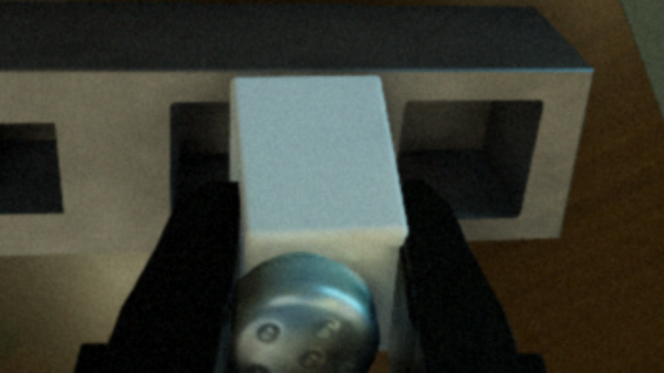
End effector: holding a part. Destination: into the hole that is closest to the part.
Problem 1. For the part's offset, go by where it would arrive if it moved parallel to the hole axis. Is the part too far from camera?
No
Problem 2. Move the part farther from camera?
Yes
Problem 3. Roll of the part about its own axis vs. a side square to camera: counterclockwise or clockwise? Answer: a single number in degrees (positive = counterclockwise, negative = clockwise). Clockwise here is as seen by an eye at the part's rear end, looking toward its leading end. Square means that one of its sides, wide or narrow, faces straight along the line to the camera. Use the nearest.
-6
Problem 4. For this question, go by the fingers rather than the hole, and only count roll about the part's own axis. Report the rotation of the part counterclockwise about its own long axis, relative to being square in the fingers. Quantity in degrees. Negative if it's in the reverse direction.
+1
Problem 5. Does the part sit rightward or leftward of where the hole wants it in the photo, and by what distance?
Rightward, 15 mm
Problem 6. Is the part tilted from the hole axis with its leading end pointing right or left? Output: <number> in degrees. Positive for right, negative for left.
+1
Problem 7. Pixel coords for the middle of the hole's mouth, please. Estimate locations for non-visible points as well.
(244, 166)
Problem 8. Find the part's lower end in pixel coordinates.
(303, 139)
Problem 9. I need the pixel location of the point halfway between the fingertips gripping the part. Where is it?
(314, 214)
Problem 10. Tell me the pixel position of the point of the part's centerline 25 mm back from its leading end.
(309, 200)
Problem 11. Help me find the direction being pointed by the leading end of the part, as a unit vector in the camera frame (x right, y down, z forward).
[-0.10, -0.40, 0.91]
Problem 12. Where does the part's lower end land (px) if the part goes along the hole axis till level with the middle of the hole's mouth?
(302, 136)
